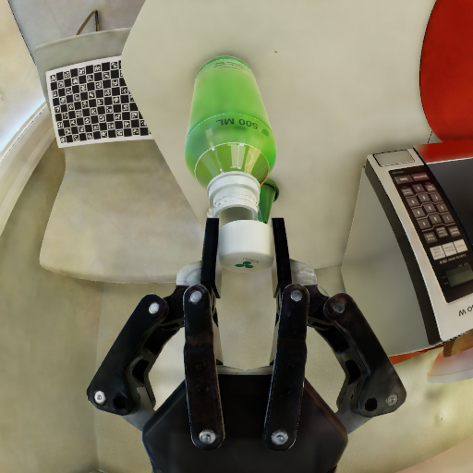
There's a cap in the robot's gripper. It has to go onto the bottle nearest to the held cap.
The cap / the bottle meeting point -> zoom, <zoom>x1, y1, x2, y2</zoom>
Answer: <zoom>180, 170, 300, 290</zoom>
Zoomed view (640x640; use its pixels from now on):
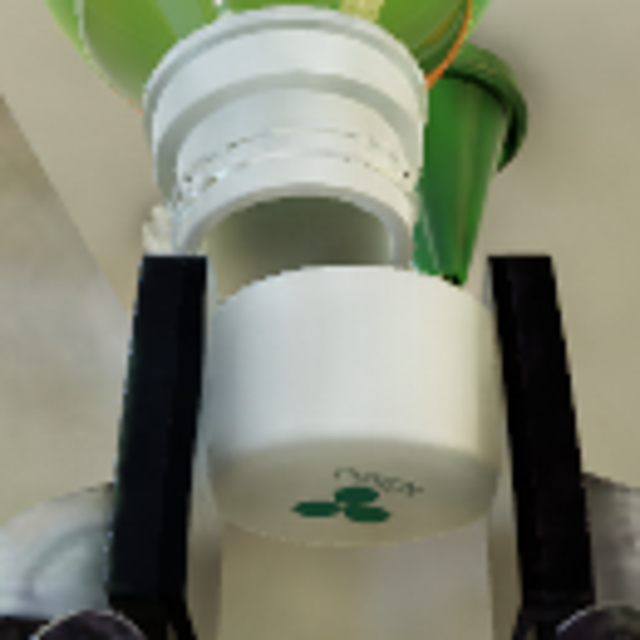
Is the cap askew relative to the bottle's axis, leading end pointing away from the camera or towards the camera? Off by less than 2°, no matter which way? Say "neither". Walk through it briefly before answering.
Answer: Leading end at [352, 338]
10 mm back along its center line: [352, 428]
If it were straight, that would be at [361, 424]
The difference has a component of 3.4 px away from the camera
At about 4.96 px/mm, that's 3.4 / 4.96 = 0.7 mm
Its back end leans asin(0.7 / 10) = 4° that way, so its leading end points towards the camera
=> towards
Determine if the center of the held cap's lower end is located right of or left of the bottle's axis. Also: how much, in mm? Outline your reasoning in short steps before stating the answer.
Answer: Leading end at [352, 338], bottle at [296, 259]
Gap along the axis ≈ 10.1 mm
Pushed straight on, it lands at [344, 257]
Its miss has a component of 47.6 px right
Scale that way ≈ 9.54 px/mm
Offset = 47.6 / 9.54 = 5.0 mm
=> 5.0 mm right
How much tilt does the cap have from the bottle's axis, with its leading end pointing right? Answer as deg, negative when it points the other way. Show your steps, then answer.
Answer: Leading end at [352, 338]
10 mm back along its center line: [352, 428]
If it were straight, that would be at [361, 424]
The difference has a component of 9.1 px left
At about 10.31 px/mm, that's 9.1 / 10.31 = 0.9 mm
Its back end leans asin(0.9 / 10) = 5° that way, so its leading end points right
=> 5
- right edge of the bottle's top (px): [415, 248]
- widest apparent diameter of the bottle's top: 236 px
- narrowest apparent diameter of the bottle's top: 139 px
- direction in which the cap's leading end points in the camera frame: [0.02, -0.88, 0.47]
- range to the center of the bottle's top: 13.7 cm
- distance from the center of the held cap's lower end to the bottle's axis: 5.0 mm
